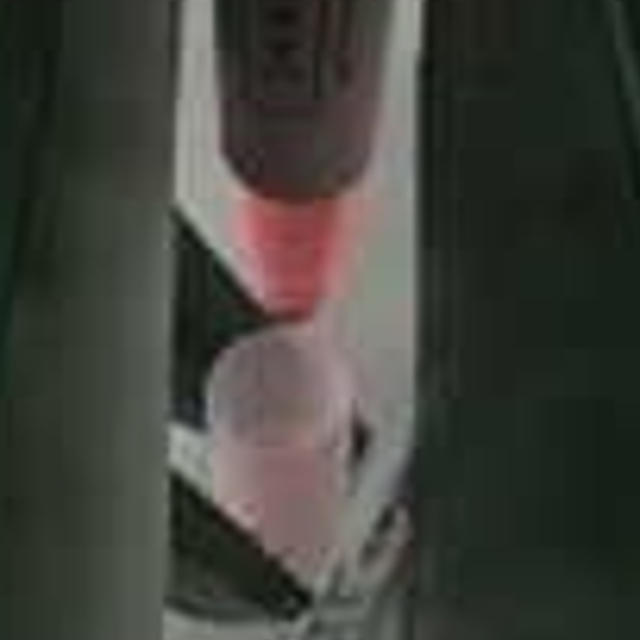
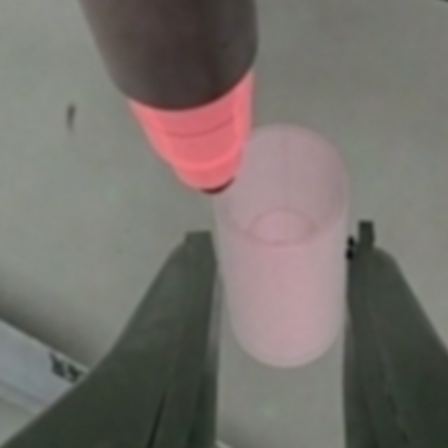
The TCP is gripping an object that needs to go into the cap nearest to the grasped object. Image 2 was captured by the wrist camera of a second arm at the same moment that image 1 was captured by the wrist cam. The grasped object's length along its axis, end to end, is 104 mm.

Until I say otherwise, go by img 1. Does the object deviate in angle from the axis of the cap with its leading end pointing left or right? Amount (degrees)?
0°

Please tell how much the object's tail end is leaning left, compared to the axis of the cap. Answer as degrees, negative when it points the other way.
0

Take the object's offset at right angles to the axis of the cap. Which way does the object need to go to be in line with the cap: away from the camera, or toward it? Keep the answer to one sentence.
It needs to go toward the camera.

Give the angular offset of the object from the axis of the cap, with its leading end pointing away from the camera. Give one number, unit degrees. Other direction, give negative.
-1

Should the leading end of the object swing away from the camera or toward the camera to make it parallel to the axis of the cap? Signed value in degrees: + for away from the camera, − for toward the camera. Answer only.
1
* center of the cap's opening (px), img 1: (280, 393)
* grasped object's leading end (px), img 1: (289, 320)
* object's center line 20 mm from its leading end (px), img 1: (294, 193)
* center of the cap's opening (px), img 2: (280, 185)
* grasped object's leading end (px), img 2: (217, 184)
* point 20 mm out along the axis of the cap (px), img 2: (275, 86)
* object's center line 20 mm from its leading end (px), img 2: (193, 82)
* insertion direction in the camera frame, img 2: [0.03, 0.47, 0.88]
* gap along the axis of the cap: 3.2 mm
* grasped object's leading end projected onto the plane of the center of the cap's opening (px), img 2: (219, 197)
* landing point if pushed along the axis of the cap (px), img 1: (289, 336)

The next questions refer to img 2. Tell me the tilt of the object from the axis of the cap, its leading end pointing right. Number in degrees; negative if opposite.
1

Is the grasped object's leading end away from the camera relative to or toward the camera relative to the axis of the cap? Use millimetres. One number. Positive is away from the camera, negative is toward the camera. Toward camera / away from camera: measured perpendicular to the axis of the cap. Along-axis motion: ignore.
-0.6
